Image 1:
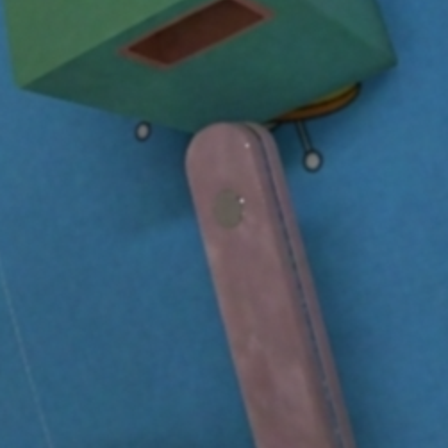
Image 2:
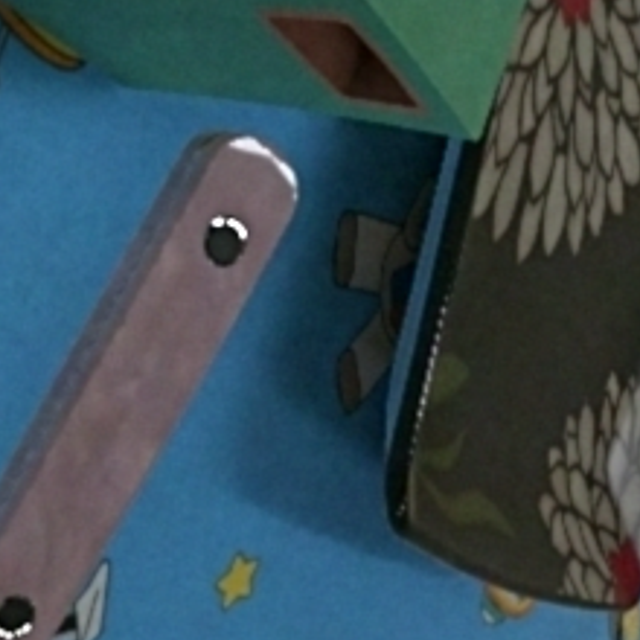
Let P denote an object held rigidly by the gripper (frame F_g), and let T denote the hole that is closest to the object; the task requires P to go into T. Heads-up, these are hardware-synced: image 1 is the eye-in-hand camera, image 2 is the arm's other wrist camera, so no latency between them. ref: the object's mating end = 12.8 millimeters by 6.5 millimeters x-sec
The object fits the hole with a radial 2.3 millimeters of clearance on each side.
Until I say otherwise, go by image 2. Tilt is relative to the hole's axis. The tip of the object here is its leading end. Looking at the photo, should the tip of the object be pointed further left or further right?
It should be pointed further left.

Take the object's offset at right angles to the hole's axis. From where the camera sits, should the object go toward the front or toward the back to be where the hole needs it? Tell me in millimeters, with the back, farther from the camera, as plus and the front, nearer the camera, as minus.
-1.5 mm

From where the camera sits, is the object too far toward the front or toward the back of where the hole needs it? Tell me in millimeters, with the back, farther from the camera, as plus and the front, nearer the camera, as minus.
+1.5 mm

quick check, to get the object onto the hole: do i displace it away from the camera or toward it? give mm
toward the camera, 1.5 mm

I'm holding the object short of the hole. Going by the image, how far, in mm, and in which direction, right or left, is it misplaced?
5.4 mm, left
